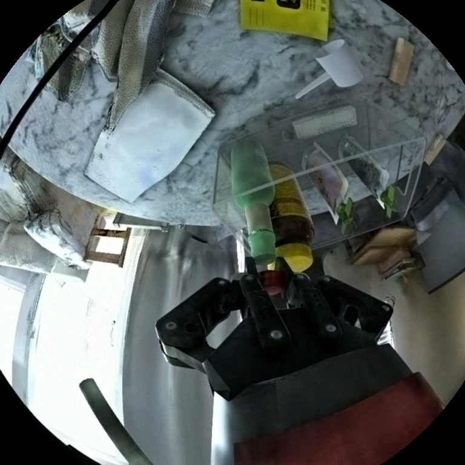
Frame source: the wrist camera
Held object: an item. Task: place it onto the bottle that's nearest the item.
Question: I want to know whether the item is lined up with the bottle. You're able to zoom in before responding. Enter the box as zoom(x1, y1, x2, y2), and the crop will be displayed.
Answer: zoom(210, 220, 310, 320)
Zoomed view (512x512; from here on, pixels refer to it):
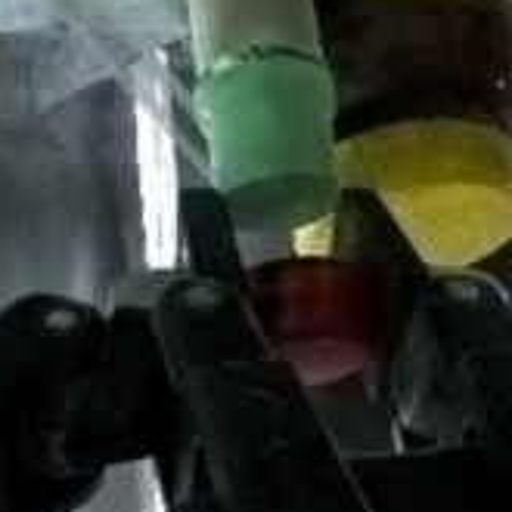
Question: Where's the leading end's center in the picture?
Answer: (289, 289)
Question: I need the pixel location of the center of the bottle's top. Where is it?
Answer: (279, 205)
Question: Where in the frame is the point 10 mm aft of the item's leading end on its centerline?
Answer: (296, 346)
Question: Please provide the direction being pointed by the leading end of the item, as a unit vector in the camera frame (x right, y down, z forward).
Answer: [-0.02, -0.78, 0.63]
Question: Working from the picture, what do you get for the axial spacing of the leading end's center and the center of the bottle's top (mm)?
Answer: 16.6 mm
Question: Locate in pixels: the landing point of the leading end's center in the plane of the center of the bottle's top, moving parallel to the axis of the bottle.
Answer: (278, 199)
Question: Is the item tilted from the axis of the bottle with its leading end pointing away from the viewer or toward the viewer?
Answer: Away
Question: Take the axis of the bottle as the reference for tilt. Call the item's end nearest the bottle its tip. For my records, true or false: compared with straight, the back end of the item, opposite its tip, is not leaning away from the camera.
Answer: True
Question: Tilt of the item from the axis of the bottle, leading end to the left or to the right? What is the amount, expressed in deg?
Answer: 0°
